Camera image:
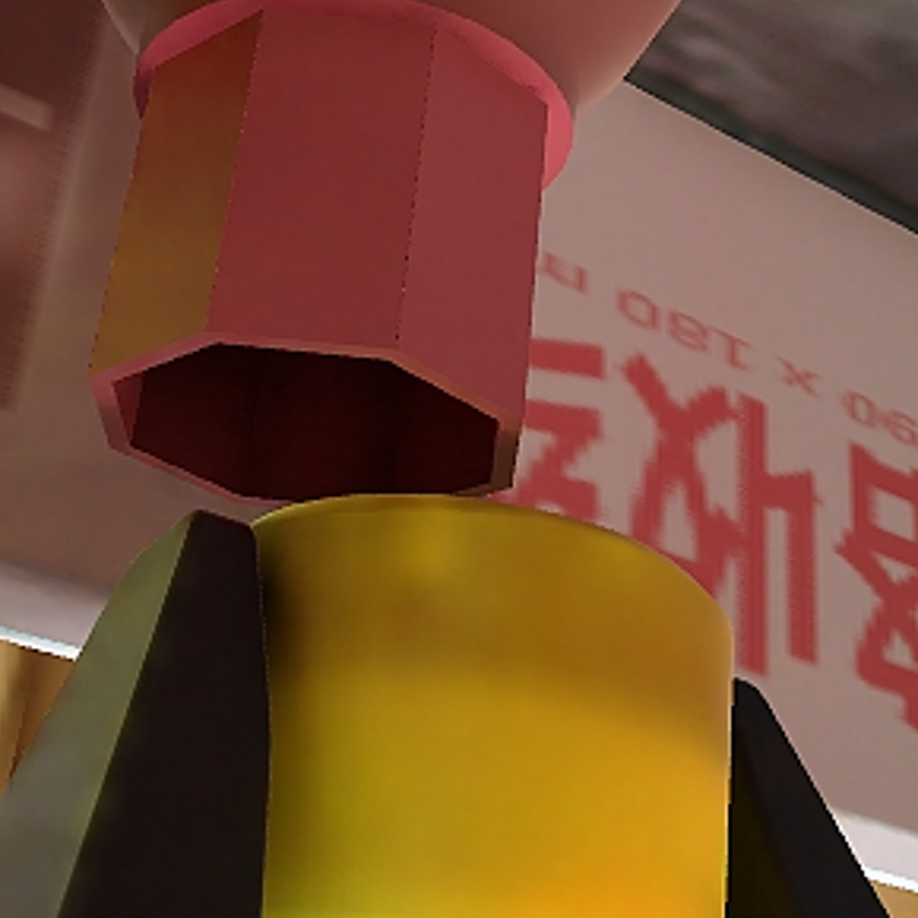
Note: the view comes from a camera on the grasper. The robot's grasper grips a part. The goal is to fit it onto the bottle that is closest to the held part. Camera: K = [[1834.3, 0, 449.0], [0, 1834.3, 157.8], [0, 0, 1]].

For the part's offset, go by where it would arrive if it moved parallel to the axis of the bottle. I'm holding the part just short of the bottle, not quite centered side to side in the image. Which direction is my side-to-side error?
Rightward.

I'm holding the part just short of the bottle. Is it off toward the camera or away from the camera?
It's off away from the camera.
